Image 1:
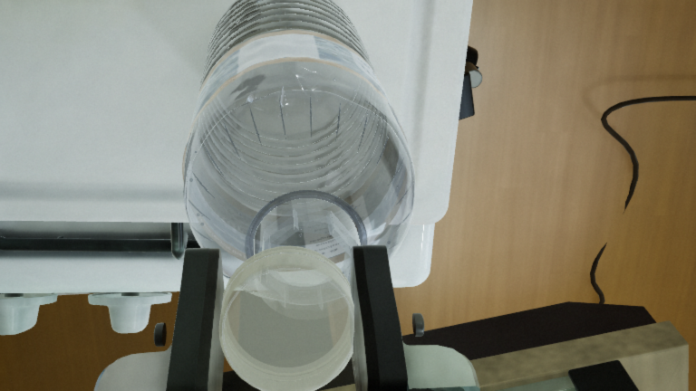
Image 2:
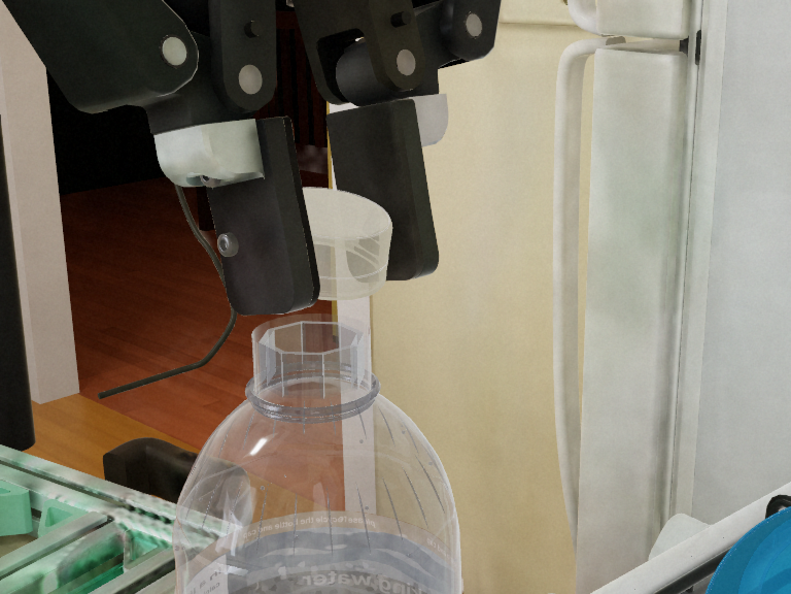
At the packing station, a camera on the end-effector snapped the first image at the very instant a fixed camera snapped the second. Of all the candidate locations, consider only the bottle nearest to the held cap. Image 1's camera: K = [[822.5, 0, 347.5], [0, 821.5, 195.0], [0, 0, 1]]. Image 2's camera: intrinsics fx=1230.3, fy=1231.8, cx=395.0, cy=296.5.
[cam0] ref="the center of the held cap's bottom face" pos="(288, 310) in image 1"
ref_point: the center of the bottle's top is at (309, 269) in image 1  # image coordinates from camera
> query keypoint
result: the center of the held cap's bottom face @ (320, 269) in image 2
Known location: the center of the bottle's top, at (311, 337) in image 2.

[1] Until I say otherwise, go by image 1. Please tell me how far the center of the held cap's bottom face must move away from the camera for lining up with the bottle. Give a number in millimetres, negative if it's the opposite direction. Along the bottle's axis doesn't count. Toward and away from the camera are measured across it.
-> -2.0
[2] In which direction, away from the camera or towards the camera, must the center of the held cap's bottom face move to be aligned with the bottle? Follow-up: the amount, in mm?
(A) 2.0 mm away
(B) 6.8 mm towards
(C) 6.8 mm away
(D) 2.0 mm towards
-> D
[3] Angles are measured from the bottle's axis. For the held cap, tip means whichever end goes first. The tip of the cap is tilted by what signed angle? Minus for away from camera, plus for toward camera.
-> -13°
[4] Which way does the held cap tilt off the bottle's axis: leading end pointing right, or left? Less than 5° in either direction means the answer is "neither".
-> neither
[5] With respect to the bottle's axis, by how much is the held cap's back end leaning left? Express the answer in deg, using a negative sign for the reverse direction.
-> 0
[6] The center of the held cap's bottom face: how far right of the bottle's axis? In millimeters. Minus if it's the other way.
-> -5.2
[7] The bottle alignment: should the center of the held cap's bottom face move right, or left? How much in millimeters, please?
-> 5.2 mm right
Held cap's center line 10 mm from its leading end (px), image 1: (288, 326)
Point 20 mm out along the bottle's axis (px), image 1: (314, 317)
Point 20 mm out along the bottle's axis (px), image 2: (308, 244)
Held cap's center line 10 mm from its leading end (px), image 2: (327, 226)
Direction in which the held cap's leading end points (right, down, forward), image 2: [-0.16, 0.88, 0.44]
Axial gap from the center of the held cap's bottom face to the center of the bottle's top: 13.2 mm
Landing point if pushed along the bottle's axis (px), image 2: (322, 329)
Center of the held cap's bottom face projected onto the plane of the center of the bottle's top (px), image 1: (286, 279)
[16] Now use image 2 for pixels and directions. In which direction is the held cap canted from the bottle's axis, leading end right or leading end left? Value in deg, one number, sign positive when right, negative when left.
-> -9
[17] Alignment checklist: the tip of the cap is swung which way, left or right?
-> left
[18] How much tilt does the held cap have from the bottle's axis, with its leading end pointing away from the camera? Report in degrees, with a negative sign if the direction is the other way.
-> 10
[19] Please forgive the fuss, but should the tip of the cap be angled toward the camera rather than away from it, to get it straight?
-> Yes
